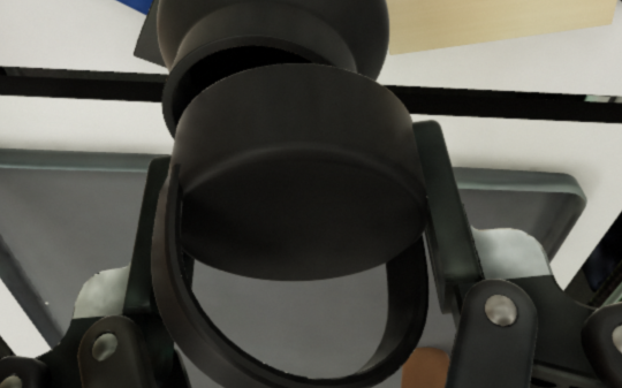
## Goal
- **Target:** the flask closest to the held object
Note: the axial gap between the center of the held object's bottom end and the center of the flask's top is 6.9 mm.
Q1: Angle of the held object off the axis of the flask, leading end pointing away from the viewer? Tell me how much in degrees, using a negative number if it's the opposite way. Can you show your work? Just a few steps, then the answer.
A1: If it were straight, the held object would be seen about 45° from end-on
It's seen about 53° from end-on
Its tail end leans 53 - 45 = 8° away from the viewer, so its leading end points toward the viewer
So: -8
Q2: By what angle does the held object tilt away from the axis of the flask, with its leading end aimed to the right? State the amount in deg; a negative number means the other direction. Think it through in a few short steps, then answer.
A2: Leading end at (295, 147)
50 mm back along its center line: (299, 358)
If it were straight, that would be at (282, 344)
The difference has a component of 20.6 px to the right
At about 5.42 px/mm, that's 20.6 / 5.42 = 3.8 mm
Its tail end leans asin(3.8 / 50) = 4° that way, so its leading end points to the left
So: -4
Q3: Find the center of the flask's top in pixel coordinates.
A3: (260, 119)
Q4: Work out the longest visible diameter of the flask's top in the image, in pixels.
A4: 199 px
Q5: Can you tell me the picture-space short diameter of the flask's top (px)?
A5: 146 px
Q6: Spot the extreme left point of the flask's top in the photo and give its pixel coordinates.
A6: (160, 109)
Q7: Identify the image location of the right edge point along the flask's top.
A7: (359, 130)
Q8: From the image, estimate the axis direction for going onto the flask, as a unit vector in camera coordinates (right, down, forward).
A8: [0.05, -0.65, 0.75]
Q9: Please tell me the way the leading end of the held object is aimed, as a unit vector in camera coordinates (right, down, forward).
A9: [-0.01, -0.76, 0.66]
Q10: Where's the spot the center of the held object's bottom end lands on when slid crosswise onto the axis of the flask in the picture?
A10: (257, 138)
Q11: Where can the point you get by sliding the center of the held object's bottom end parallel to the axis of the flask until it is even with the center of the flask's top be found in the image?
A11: (296, 128)
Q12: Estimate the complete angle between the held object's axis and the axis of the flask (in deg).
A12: 9 degrees
